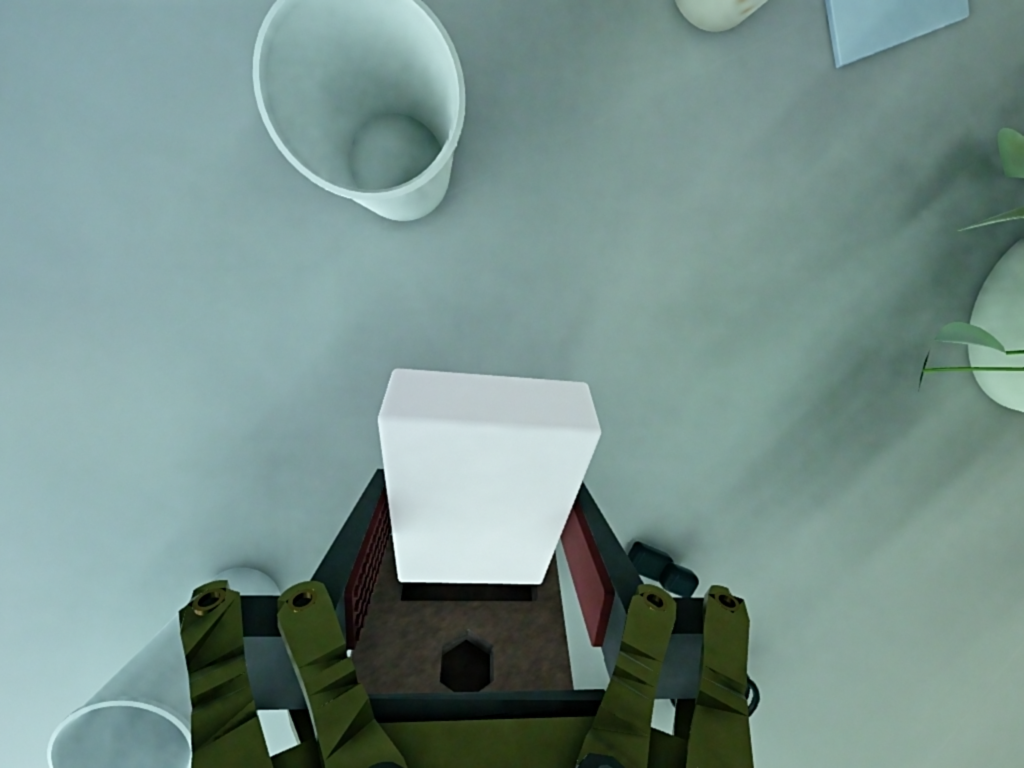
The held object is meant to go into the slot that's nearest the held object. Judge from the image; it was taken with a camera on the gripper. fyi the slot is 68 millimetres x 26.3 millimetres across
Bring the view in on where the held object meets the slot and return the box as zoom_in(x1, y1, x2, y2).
zoom_in(320, 370, 600, 650)
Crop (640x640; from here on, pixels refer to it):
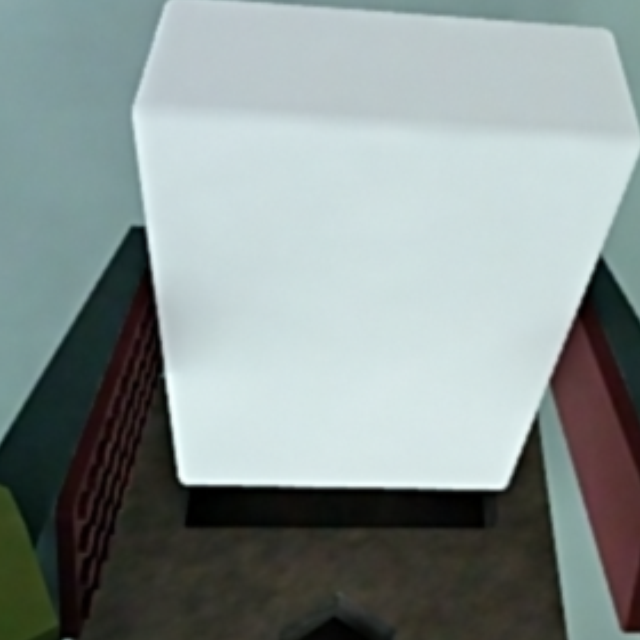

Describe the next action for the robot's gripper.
It's lined up and straight, so push it straight in.

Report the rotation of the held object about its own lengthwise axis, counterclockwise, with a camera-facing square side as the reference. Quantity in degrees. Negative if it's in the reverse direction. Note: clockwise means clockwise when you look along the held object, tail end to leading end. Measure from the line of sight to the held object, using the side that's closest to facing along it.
5
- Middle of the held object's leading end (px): [348, 430]
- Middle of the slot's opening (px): [343, 464]
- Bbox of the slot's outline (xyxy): [176, 404, 499, 528]
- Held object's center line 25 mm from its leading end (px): [356, 368]
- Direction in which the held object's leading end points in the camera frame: [-0.13, 0.76, 0.64]
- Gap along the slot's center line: 15.6 mm
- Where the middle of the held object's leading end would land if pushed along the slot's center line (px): [343, 462]
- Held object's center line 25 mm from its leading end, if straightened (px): [358, 370]
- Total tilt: 1 deg
